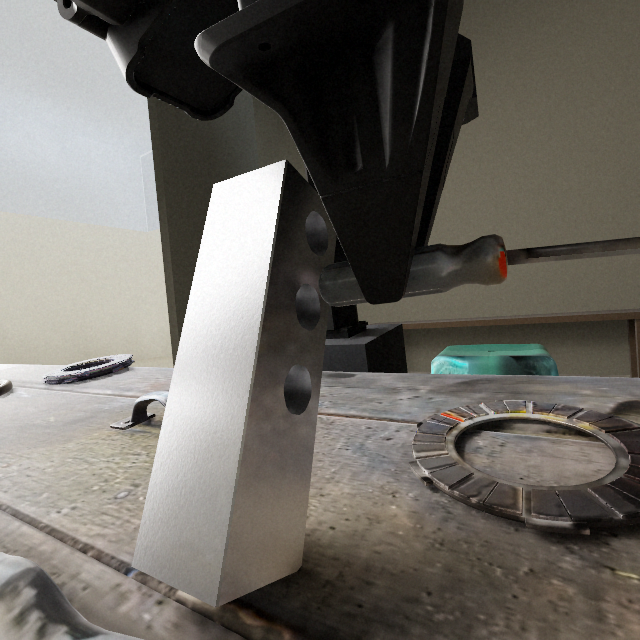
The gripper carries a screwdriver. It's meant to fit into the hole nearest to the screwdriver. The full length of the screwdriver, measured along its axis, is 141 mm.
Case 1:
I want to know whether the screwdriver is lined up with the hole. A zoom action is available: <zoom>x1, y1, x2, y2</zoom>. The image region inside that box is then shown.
<zoom>240, 170, 480, 410</zoom>
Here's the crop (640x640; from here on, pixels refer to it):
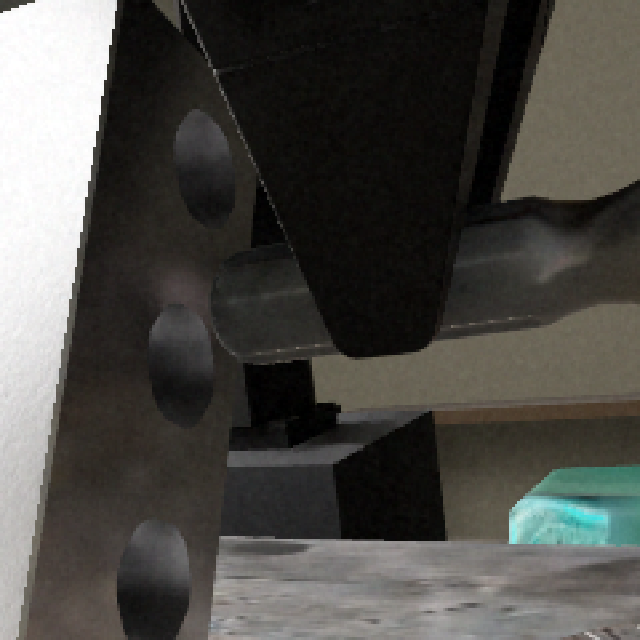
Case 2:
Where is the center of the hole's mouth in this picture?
(182, 365)
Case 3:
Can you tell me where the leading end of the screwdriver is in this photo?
(222, 310)
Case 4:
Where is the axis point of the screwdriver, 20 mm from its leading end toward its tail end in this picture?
(371, 291)
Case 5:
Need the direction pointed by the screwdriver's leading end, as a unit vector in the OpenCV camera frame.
[-0.90, 0.08, 0.43]
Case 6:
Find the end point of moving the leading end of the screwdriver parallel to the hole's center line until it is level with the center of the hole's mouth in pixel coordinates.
(205, 312)
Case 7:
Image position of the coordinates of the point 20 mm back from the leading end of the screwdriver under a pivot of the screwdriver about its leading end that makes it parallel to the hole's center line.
(365, 293)
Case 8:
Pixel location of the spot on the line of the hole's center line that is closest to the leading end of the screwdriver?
(200, 364)
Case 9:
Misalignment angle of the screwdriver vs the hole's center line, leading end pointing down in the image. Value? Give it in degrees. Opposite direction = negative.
+1
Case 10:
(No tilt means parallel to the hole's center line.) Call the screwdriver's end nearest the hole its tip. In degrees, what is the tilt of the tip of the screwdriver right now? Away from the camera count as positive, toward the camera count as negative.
-6°
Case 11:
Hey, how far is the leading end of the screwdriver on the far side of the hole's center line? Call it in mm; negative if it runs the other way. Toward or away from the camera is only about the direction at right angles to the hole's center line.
+6.8
